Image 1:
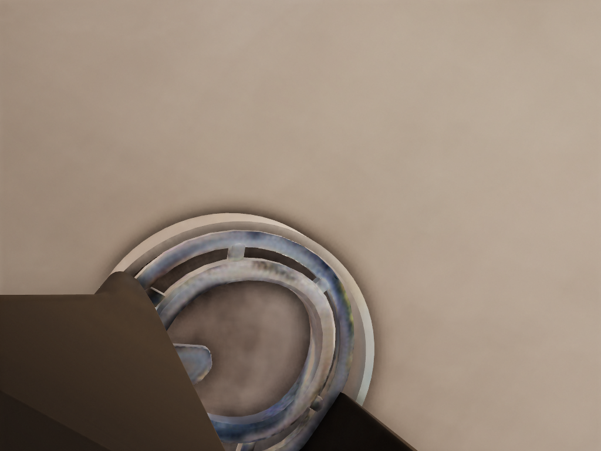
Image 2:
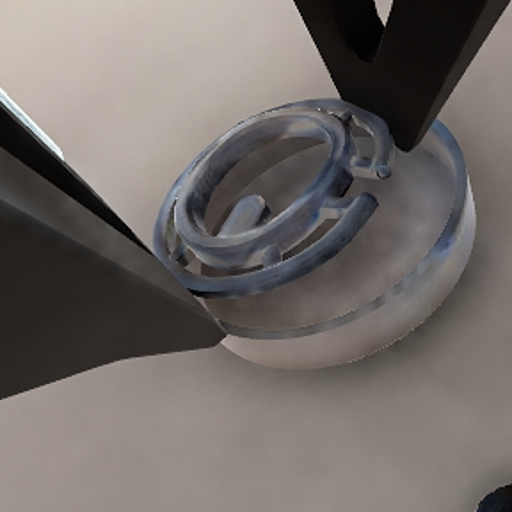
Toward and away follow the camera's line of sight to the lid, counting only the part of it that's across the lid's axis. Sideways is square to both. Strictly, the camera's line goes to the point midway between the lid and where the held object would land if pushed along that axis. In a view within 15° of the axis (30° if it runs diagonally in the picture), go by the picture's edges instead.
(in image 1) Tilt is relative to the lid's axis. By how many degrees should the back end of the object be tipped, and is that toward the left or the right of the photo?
5°, toward the left.
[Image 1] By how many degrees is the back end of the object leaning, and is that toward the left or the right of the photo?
5°, toward the right.
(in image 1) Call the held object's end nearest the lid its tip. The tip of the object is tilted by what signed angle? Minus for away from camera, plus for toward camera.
-4°
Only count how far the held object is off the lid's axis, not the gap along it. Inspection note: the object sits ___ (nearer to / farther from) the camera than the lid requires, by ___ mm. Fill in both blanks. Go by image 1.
Nearer to, 3.6 mm
